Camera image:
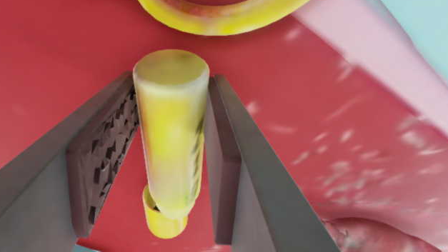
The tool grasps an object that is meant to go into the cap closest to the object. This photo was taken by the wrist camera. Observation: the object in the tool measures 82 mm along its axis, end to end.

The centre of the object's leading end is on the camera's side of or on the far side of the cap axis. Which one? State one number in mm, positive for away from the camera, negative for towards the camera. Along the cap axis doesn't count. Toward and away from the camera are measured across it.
-7.4
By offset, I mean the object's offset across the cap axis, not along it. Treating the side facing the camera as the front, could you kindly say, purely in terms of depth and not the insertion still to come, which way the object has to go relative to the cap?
Toward the back
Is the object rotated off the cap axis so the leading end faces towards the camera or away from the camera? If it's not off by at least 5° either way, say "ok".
ok
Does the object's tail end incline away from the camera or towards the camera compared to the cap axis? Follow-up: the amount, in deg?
Towards, 3.2°
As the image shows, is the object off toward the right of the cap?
Yes
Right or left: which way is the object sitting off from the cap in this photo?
right
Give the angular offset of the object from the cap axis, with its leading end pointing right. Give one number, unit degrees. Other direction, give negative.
-0.4
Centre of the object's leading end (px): [175, 203]
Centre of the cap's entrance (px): [165, 193]
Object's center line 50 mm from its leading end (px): [173, 136]
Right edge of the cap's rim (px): [184, 191]
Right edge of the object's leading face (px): [192, 201]
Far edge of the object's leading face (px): [174, 188]
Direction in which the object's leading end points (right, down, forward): [0.00, 0.78, 0.62]
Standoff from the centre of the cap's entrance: 1.3 mm
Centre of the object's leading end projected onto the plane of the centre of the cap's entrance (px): [175, 204]
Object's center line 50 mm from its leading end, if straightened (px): [171, 131]
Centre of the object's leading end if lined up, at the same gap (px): [165, 191]
